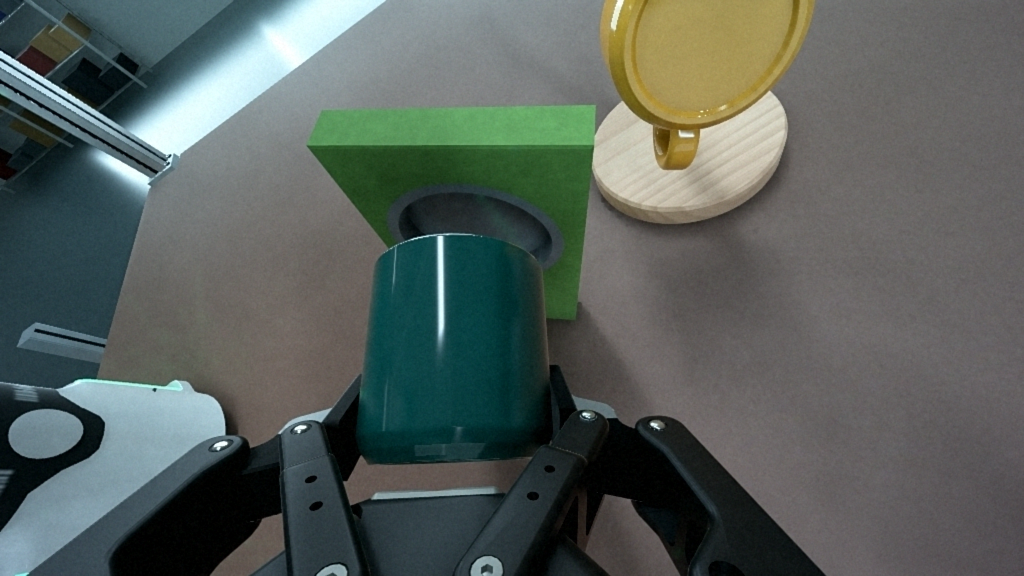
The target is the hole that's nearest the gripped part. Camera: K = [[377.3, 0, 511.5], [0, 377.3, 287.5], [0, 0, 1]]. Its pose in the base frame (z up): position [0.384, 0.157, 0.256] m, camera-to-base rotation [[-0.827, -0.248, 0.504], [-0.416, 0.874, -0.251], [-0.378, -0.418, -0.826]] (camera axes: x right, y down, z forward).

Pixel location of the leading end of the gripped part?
(460,277)

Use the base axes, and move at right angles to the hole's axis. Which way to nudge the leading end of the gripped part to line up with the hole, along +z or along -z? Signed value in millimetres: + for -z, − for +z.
12.6

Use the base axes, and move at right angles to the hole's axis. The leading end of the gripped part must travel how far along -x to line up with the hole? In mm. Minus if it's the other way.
-3.2

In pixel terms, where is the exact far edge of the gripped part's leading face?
(456,308)

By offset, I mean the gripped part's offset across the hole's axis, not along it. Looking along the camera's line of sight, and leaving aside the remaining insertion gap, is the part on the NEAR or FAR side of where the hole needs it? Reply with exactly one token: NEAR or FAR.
NEAR

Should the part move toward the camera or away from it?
away

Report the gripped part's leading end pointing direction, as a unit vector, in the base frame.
[0.47, -0.88, 0.04]

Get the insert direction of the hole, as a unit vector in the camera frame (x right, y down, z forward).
[0.11, -0.91, 0.41]

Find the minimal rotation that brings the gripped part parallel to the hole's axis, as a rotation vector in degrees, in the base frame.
[2, 1, -9]

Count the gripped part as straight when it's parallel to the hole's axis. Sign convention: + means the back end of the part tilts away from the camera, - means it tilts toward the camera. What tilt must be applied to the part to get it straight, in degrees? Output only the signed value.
+3

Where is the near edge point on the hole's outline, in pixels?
(485,195)

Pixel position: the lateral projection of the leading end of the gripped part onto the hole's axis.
(467,290)

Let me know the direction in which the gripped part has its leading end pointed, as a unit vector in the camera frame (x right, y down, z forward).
[-0.04, -0.90, 0.43]

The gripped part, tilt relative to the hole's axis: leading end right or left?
left

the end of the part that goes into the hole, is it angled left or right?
left

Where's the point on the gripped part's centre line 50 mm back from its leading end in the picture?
(458,393)

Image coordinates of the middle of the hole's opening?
(476,241)

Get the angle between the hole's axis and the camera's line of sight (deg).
60°

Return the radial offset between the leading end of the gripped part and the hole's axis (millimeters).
13.1 mm
